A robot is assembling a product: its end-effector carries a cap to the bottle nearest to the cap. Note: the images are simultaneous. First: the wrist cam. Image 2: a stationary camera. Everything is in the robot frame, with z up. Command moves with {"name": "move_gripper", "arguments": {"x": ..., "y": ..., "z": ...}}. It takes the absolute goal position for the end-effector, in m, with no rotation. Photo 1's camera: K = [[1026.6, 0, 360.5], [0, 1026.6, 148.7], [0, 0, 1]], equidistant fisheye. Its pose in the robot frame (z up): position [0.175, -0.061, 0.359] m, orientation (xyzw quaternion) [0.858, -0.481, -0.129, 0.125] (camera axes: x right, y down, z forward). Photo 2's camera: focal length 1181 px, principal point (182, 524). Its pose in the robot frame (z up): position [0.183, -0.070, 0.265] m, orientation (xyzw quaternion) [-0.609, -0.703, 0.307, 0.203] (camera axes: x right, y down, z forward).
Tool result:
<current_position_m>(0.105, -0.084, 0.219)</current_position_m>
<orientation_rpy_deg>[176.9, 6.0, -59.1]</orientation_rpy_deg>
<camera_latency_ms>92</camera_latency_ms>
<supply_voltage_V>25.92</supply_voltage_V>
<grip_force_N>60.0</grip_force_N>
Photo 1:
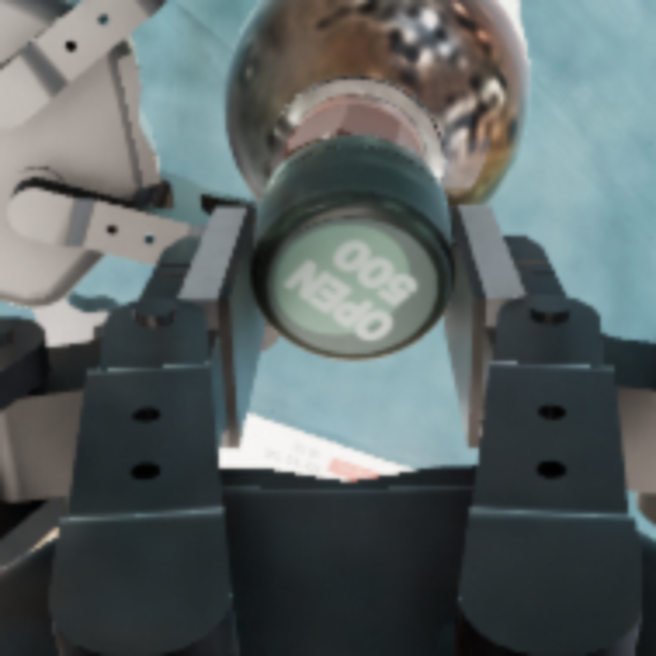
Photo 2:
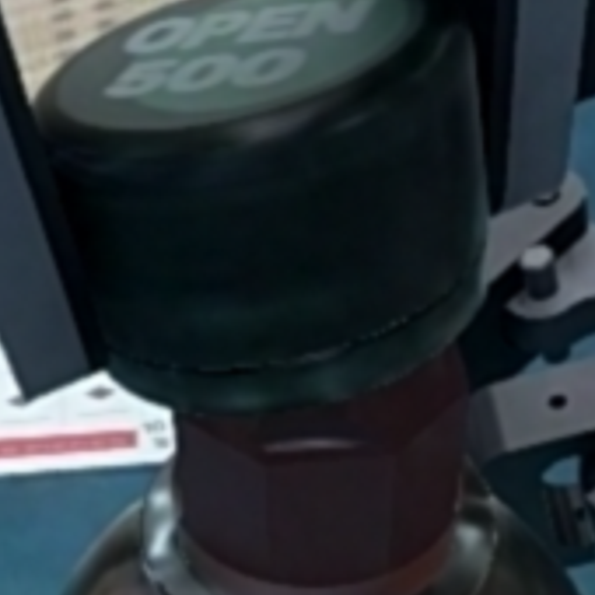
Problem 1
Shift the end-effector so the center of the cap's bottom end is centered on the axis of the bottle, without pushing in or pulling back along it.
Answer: {"name": "move_gripper", "arguments": {"x": 0.104, "y": -0.082, "z": 0.219}}

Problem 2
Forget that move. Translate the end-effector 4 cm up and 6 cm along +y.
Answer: {"name": "move_gripper", "arguments": {"x": 0.105, "y": -0.024, "z": 0.259}}
